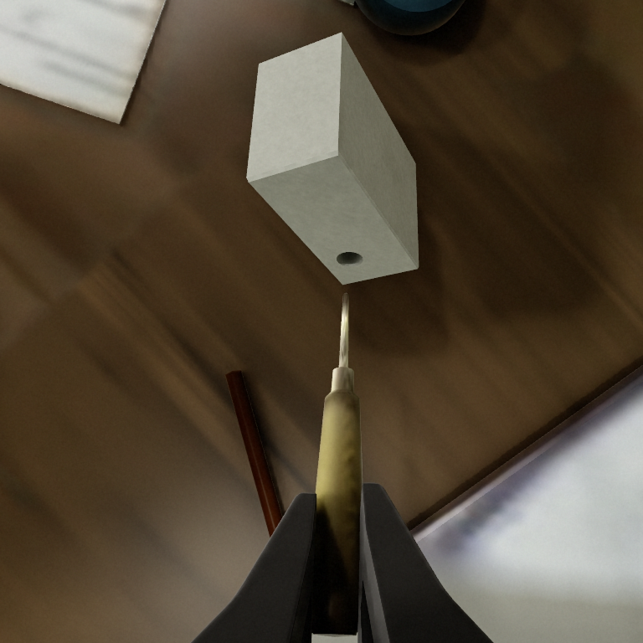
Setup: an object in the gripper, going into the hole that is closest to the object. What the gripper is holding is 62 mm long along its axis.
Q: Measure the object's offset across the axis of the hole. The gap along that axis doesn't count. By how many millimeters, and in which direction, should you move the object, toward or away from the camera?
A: 1.9 mm away from the camera
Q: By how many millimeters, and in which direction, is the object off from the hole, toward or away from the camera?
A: 1.9 mm toward the camera
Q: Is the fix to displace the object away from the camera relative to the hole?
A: Yes
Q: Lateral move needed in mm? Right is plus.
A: 0.6 mm
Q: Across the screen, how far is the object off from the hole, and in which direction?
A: 0.6 mm to the left
